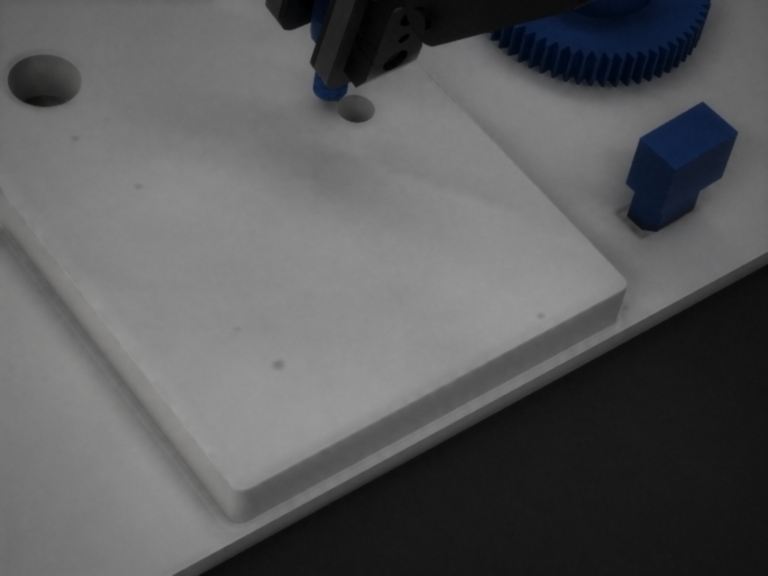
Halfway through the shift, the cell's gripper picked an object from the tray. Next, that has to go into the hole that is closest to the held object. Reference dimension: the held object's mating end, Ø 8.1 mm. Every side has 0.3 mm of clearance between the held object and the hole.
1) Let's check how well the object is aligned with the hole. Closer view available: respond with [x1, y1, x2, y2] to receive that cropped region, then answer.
[260, 20, 400, 160]
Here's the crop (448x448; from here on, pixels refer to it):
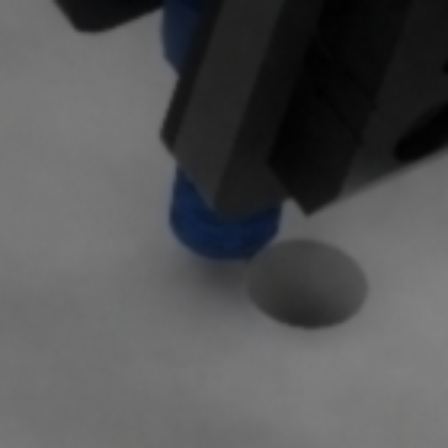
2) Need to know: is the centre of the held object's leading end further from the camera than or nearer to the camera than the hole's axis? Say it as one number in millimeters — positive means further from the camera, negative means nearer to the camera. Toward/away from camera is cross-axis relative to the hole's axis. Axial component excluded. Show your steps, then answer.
Lower end at (224, 217), hole at (306, 282)
Gap along the axis ≈ 3.8 mm
Pushed straight in, it lands at (219, 253)
Its miss has a component of 15.6 px further from the camera
Scale that way ≈ 9.75 px/mm
Offset = 15.6 / 9.75 = 1.6 mm
So: 1.6
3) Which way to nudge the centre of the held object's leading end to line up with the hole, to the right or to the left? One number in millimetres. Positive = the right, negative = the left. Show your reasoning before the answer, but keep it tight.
Lower end at (224, 217), hole at (306, 282)
Gap along the axis ≈ 3.8 mm
Pushed straight in, it lands at (219, 253)
Its miss has a component of 89.7 px to the left
Scale that way ≈ 13.6 px/mm
Offset = 89.7 / 13.6 = 6.6 mm
So: 6.6
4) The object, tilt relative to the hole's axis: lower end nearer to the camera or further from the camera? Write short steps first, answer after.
Lower end at (224, 217)
10 mm back along its center line: (236, 133)
If it were straight, that would be at (237, 120)
The difference has a component of 12.4 px nearer to the camera
At about 9.78 px/mm, that's 12.4 / 9.78 = 1.3 mm
Its top leans asin(1.3 / 10) = 7° that way, so its lower end points further from the camera
So: Further
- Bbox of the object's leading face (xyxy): [169, 173, 279, 262]
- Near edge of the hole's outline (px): (300, 325)
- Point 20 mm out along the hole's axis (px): (335, 87)
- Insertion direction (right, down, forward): [-0.12, 0.63, 0.77]
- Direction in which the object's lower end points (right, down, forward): [-0.11, 0.52, 0.85]
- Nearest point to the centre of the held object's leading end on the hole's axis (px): (311, 246)
